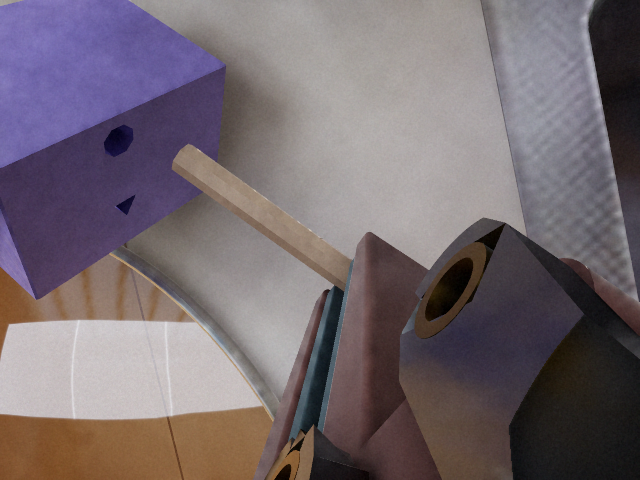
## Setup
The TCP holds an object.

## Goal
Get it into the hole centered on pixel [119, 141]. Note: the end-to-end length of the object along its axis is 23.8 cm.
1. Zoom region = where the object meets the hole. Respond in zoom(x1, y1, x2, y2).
zoom(10, 0, 310, 300)
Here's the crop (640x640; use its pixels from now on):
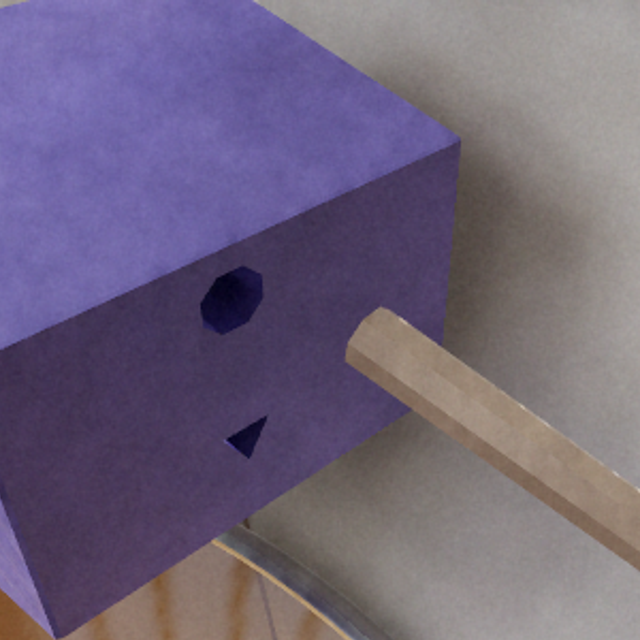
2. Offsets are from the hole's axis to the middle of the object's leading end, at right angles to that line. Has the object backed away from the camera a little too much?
No
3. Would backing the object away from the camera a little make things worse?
No
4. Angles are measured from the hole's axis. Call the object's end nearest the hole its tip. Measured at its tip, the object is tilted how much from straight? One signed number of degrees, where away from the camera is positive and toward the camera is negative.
-11°
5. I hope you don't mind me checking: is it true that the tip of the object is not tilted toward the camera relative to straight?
No
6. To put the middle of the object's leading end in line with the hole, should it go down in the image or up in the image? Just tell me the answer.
Down
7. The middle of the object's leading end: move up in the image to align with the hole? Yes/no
No
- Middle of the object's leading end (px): (367, 335)
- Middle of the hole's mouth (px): (232, 300)
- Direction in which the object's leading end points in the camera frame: [-0.81, -0.58, 0.04]
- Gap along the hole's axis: 24.3 mm
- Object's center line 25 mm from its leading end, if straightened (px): (564, 481)
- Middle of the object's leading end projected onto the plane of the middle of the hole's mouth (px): (197, 209)
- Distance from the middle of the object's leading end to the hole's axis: 14.1 mm
